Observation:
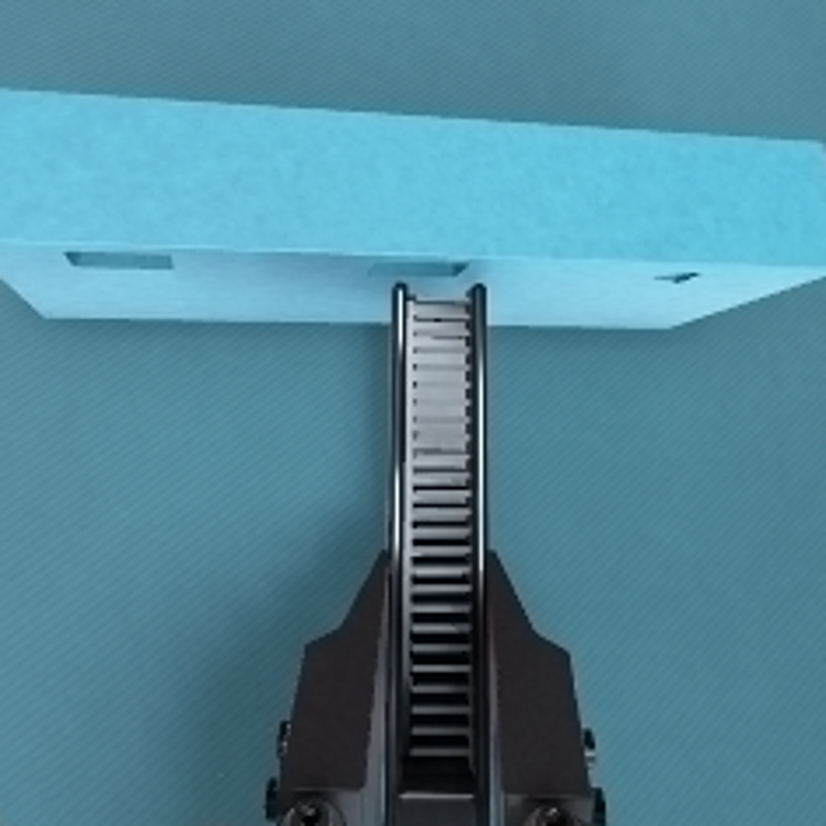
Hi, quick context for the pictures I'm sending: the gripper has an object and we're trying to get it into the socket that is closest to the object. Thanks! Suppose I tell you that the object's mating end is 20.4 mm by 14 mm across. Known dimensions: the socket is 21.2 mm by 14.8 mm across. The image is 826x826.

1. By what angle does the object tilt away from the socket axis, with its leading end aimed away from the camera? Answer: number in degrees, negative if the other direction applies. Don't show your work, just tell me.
-6
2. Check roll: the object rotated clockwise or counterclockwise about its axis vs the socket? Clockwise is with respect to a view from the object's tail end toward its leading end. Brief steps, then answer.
Across its leading end, its midline runs from (392, 284) to (483, 286)
Matched to the socket, that would run from (393, 283) to (481, 286)
So it's rolled about 8° counterclockwise
Final answer: counterclockwise
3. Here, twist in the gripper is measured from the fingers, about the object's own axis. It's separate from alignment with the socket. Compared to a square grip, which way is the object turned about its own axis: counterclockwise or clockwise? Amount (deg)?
clockwise, 6°
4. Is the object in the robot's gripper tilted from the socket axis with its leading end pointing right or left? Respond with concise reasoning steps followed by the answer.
Leading end at (437, 285)
50 mm back along its center line: (436, 524)
If it were straight, that would be at (444, 526)
The difference has a component of 7.8 px left
At about 4.82 px/mm, that's 7.8 / 4.82 = 1.6 mm
Its tail end leans asin(1.6 / 50) = 2° that way, so its leading end points right
Final answer: right
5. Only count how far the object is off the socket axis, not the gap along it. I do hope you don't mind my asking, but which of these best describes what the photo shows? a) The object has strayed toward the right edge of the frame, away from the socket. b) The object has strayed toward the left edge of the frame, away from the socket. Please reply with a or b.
a
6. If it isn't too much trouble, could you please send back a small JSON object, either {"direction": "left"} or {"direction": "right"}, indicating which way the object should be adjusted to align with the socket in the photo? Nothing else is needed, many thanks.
{"direction": "left"}
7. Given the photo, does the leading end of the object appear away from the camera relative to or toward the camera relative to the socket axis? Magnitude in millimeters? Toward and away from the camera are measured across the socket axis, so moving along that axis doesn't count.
Hard to tell from this view: probably between 9.0 mm toward and 6.0 mm away. A closer look or another angle would help.
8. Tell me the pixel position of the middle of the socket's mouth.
(416, 269)
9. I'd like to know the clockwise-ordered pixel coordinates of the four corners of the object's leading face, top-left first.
(393, 280), (487, 282), (478, 289), (391, 287)
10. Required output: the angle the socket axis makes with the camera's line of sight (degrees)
77°
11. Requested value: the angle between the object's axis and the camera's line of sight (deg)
84°
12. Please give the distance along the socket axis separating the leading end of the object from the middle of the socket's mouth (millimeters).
3.5 mm
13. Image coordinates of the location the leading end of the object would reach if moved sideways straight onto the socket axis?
(417, 285)
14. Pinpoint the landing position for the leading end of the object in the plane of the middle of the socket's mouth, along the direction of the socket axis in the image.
(437, 269)
